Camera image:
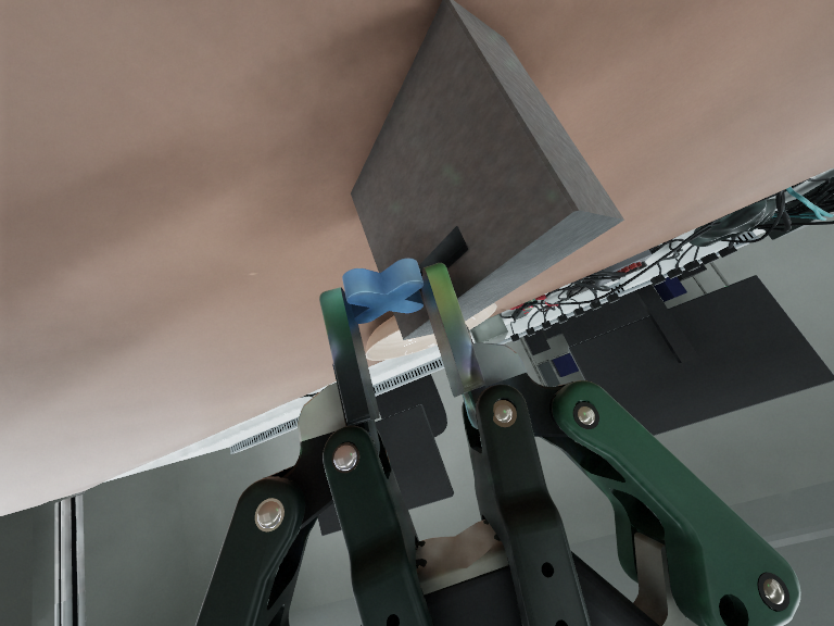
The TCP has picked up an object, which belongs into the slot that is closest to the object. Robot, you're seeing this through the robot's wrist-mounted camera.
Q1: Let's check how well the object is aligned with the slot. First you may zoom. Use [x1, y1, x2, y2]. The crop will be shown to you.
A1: [290, 180, 510, 400]
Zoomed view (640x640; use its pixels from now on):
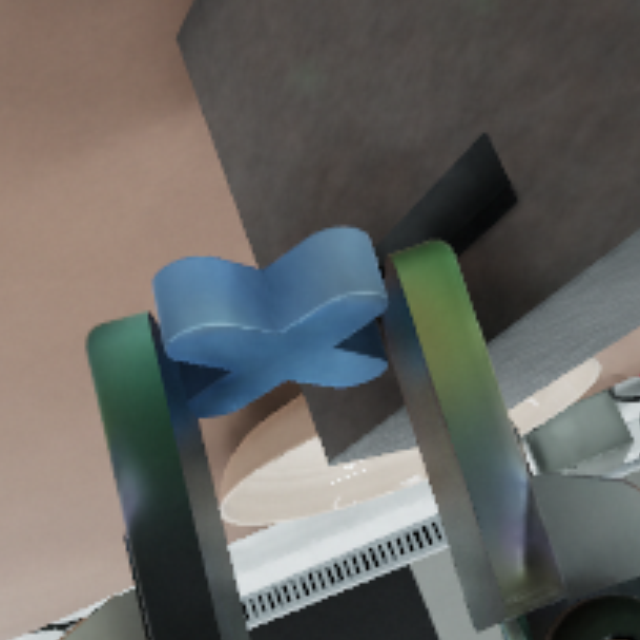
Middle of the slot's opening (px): (428, 237)
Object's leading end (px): (370, 348)
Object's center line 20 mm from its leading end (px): (242, 325)
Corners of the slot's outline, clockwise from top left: (485, 130), (519, 201), (380, 327), (356, 266)
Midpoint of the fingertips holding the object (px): (269, 321)
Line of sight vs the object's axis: 43.5°
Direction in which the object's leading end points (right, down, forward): [0.68, 0.09, 0.73]
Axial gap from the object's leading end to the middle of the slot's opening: 9.5 mm
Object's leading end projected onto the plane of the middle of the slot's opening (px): (427, 341)
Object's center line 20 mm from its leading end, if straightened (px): (226, 364)

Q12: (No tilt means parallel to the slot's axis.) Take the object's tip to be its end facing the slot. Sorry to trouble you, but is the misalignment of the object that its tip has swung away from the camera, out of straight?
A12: Yes

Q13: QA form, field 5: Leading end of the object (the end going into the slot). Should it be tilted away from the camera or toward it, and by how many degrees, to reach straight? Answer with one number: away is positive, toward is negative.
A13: -9.0°

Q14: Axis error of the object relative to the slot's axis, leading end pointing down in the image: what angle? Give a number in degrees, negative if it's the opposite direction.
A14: +12.0

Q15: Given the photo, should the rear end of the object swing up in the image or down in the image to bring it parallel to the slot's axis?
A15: Down
